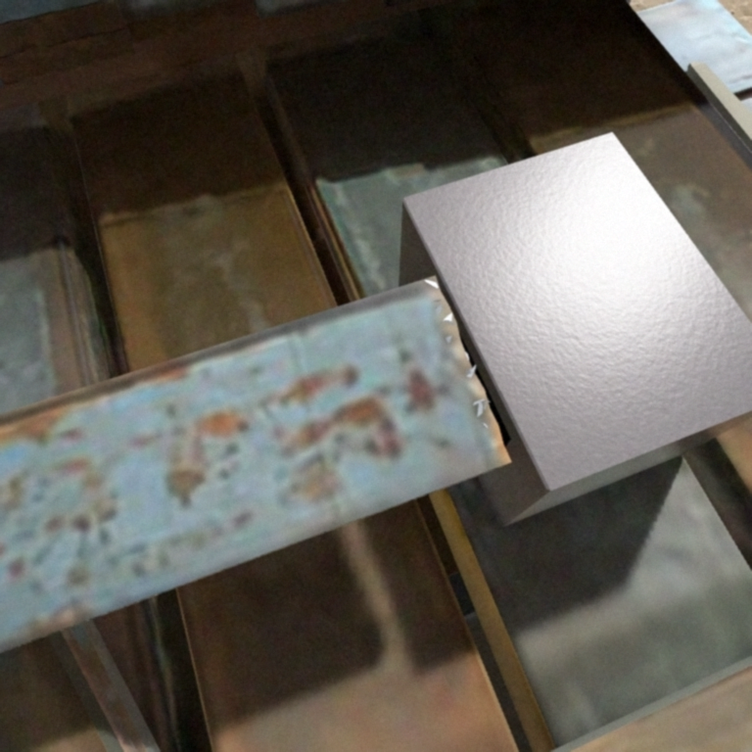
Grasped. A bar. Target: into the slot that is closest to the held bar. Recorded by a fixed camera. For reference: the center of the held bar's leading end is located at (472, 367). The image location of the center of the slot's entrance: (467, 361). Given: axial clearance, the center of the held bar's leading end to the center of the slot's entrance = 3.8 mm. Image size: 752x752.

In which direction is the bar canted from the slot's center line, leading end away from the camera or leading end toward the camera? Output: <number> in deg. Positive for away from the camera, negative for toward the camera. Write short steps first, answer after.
Leading end at (472, 367)
50 mm back along its center line: (243, 446)
If it were straight, that would be at (244, 450)
The difference has a component of 0.0 px toward the camera
At about 0.65 px/mm, that's 0.0 / 0.65 = 0.0 mm
Its rear end leans asin(0.0 / 50) = 0° that way
Final answer: 0
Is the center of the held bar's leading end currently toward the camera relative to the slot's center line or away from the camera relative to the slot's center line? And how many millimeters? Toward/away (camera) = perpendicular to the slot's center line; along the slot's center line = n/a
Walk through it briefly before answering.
Leading end at (472, 367), slot at (467, 361)
Gap along the axis ≈ 3.8 mm
Pushed straight in, it lands at (489, 361)
Its miss has a component of 20.2 px toward the camera
Scale that way ≈ 1.35 px/mm
Offset = 20.2 / 1.35 = 15.0 mm
Final answer: toward, 15.0 mm
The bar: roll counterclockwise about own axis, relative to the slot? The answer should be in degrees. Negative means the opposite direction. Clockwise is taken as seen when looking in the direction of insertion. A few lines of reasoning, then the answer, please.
Across its leading end, its midline runs from (436, 280) to (512, 462)
Matched to the slot, that would run from (434, 286) to (516, 459)
So it's rolled about 8° clockwise
Final answer: -8
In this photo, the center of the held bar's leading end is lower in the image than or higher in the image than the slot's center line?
lower
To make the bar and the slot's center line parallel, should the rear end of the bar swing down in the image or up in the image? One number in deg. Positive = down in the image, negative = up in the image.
1
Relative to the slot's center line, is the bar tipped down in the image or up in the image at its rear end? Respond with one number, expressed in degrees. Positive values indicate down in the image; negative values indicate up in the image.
-1
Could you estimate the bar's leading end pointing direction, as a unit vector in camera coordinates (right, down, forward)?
[0.94, -0.32, 0.13]
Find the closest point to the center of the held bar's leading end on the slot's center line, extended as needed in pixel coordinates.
(452, 366)
